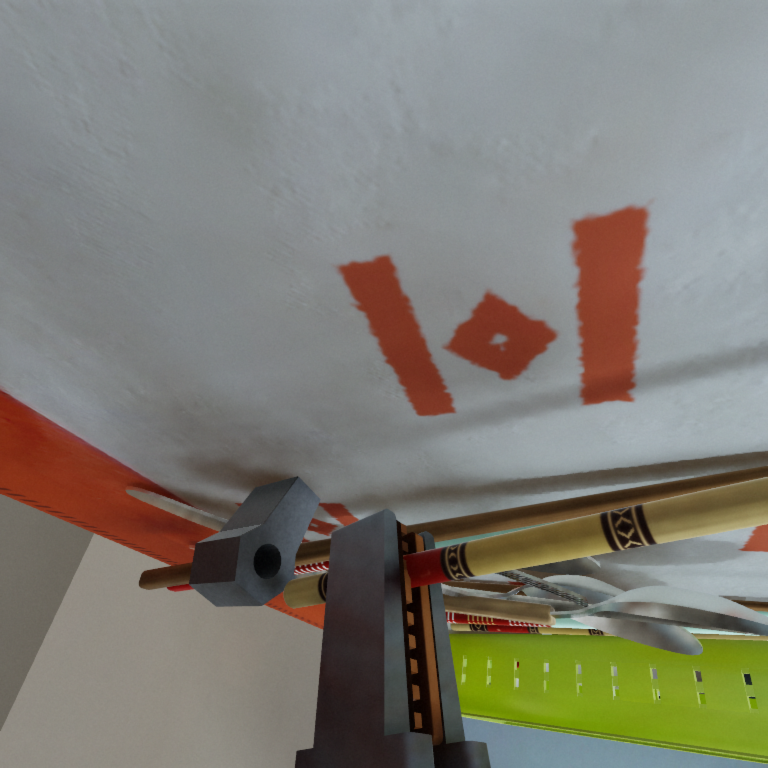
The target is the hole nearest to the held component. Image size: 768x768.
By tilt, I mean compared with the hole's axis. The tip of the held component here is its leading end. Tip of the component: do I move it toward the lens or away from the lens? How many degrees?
Away from the lens, 3°

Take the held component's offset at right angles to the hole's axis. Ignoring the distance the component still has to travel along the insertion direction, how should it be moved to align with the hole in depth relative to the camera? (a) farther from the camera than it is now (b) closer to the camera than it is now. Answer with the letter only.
b

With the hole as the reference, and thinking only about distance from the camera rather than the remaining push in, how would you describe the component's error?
Further from the camera than the target

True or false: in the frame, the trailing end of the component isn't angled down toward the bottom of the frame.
True

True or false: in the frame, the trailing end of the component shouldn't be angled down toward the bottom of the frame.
False

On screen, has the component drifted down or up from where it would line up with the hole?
Down

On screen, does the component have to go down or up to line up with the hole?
Up
